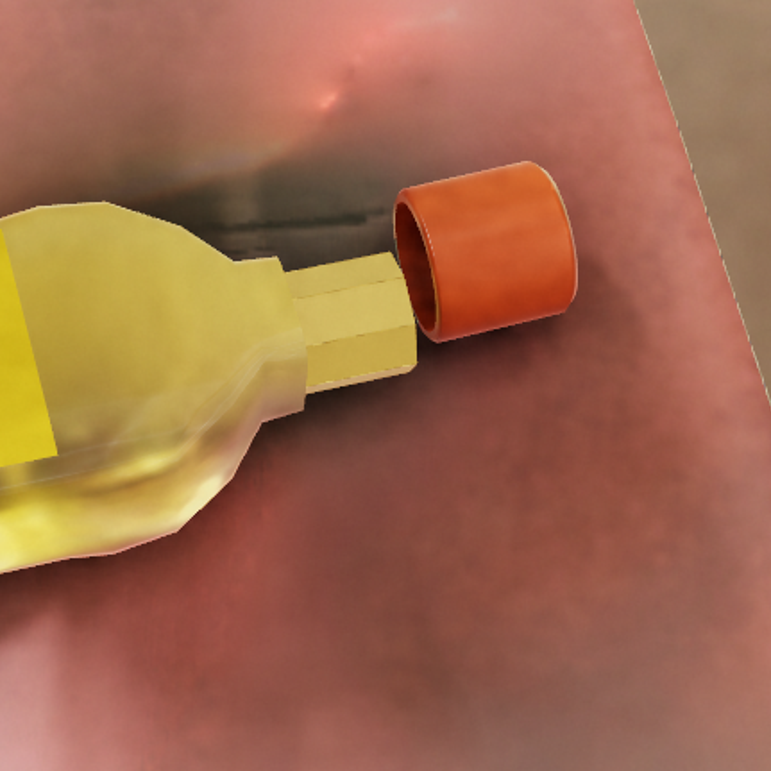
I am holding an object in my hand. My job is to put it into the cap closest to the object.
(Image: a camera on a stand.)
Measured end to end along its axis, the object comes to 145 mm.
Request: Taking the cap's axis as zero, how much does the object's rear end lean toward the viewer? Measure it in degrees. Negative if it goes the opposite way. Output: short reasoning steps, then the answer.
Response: Leading end at (399, 312)
30 mm back along its center line: (168, 359)
If it were straight, that would be at (170, 366)
The difference has a component of 0.3 px toward the viewer
At about 0.99 px/mm, that's 0.3 / 0.99 = 0.3 mm
Its rear end leans asin(0.3 / 30) = 1° that way, so its leading end points away from the viewer
Answer: 1

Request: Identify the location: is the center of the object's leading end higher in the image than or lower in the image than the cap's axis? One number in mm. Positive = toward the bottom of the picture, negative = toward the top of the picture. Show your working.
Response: Leading end at (399, 312), cap at (415, 267)
Gap along the axis ≈ 4.1 mm
Pushed straight in, it lands at (429, 304)
Its miss has a component of 39.9 px toward the bottom of the picture
Scale that way ≈ 7.79 px/mm
Offset = 39.9 / 7.79 = 5.1 mm
Answer: 5.1

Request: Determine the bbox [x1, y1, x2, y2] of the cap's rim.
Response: [395, 201, 436, 332]

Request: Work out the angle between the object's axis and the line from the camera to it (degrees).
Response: 77 degrees

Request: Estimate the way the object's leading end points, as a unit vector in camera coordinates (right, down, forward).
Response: [0.95, -0.18, 0.27]

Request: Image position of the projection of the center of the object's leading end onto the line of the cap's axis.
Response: (385, 274)
